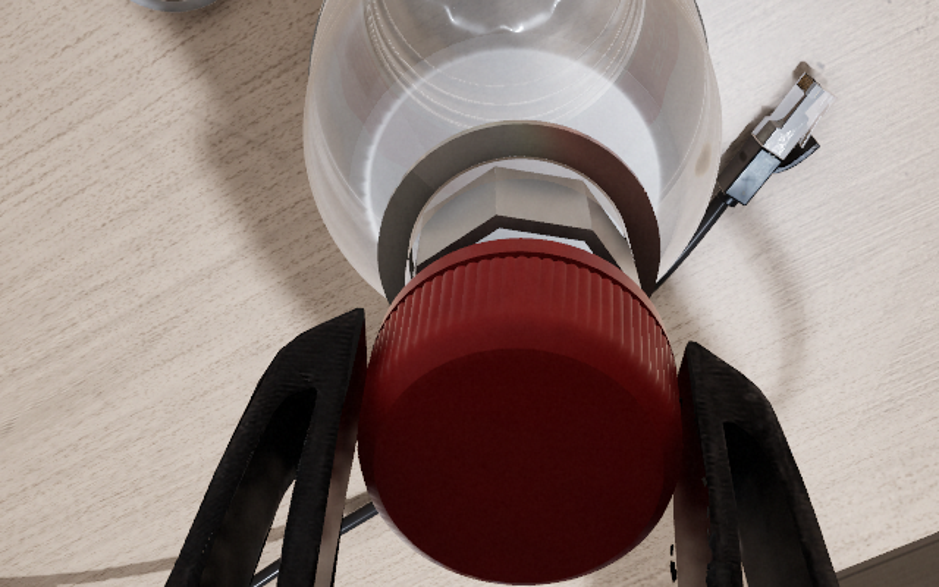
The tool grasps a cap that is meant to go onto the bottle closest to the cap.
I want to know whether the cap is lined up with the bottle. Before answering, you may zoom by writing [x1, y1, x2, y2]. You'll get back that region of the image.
[270, 87, 770, 587]
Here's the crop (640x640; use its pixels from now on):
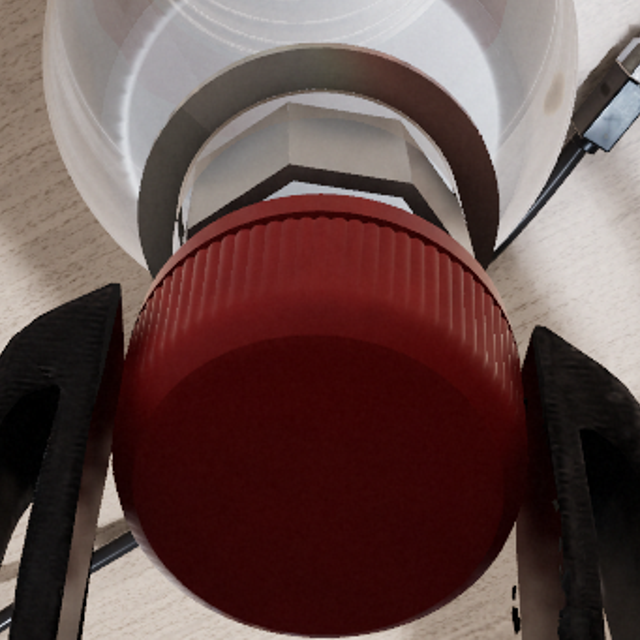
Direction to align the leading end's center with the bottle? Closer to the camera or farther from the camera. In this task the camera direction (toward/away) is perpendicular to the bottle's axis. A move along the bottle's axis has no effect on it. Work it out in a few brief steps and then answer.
Leading end at (322, 365), bottle at (323, 304)
Gap along the axis ≈ 4.1 mm
Pushed straight on, it lands at (321, 339)
Its miss has a component of 34.5 px farther from the camera
Scale that way ≈ 10.49 px/mm
Offset = 34.5 / 10.49 = 3.3 mm
=> closer
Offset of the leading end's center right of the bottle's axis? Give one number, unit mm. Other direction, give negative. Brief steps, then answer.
Leading end at (322, 365), bottle at (323, 304)
Gap along the axis ≈ 4.1 mm
Pushed straight on, it lands at (321, 339)
Its miss has a component of 3.9 px left
Scale that way ≈ 12.12 px/mm
Offset = 3.9 / 12.12 = 0.3 mm
=> -0.3
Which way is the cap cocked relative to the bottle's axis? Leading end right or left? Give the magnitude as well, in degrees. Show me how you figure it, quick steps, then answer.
Leading end at (322, 365)
10 mm back along its center line: (319, 436)
If it were straight, that would be at (326, 436)
The difference has a component of 7.3 px left
At about 13.44 px/mm, that's 7.3 / 13.44 = 0.5 mm
Its rear end leans asin(0.5 / 10) = 3° that way, so its leading end points right
=> right, 3 degrees
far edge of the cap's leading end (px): (331, 518)
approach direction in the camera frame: [0.01, -0.47, 0.89]
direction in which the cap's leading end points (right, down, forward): [0.07, -0.47, 0.88]
